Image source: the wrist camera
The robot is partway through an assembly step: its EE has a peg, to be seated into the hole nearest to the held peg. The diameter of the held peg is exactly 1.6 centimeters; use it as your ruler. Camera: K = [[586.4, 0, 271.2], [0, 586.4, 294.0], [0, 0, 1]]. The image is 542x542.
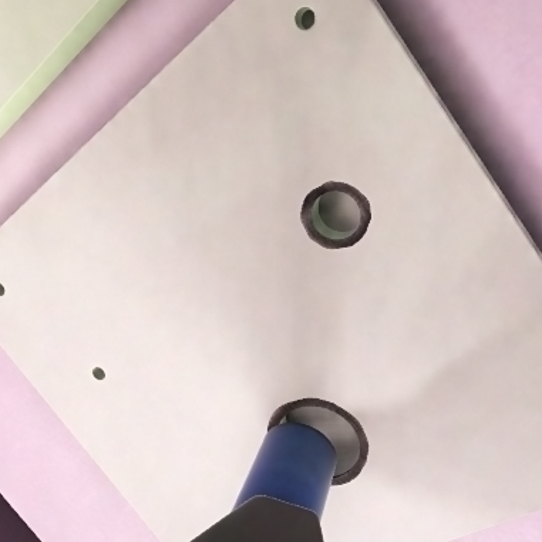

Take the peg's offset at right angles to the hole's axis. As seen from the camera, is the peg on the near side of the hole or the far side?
far
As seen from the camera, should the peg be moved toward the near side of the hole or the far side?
near
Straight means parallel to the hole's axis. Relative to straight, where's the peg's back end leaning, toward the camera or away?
It's leaning away from the camera.
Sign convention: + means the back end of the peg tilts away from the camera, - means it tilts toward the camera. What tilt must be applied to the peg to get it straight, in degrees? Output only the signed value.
-5
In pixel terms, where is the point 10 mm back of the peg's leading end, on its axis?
(287, 485)
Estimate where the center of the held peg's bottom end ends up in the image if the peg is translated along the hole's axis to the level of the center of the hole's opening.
(302, 444)
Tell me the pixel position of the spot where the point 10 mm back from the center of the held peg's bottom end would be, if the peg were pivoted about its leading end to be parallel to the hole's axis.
(287, 481)
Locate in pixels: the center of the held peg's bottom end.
(299, 451)
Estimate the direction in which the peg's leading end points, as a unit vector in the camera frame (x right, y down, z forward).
[0.28, -0.43, 0.86]
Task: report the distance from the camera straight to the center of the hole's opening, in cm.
12.9 cm
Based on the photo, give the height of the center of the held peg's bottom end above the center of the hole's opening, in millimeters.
3
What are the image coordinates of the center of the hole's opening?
(317, 443)
